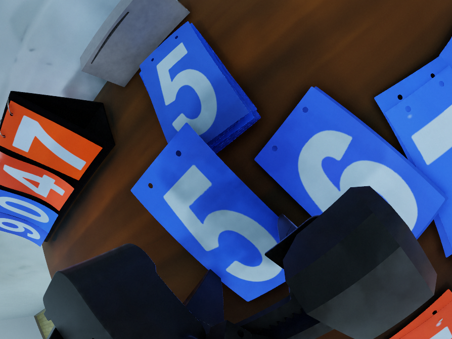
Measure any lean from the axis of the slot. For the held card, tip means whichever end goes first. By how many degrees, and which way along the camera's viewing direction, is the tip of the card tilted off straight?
13° toward the camera

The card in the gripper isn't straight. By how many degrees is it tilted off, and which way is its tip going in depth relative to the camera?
13°, tip toward the camera

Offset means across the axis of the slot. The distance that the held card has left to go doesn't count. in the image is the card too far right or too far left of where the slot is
too far right

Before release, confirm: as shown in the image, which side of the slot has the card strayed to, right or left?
Right

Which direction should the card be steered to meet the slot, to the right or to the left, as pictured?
It should be steered to the left.

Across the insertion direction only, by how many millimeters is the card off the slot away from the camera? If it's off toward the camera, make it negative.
+9.1 mm

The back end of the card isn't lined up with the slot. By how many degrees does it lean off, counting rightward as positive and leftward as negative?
+19°

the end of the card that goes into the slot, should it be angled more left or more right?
right
